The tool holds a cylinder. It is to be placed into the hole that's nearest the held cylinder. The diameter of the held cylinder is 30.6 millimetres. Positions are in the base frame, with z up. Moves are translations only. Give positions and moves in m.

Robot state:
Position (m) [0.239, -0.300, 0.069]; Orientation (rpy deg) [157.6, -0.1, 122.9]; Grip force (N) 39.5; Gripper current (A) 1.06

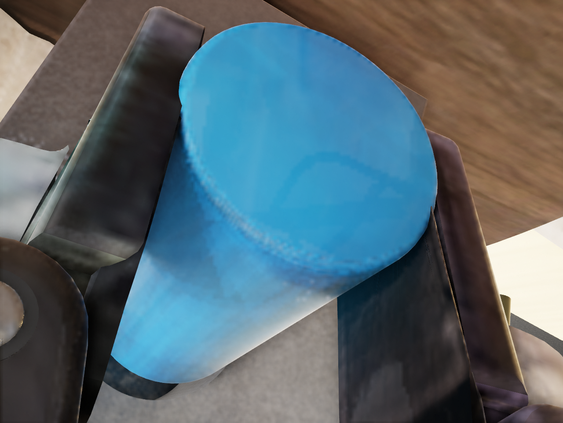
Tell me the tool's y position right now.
-0.300
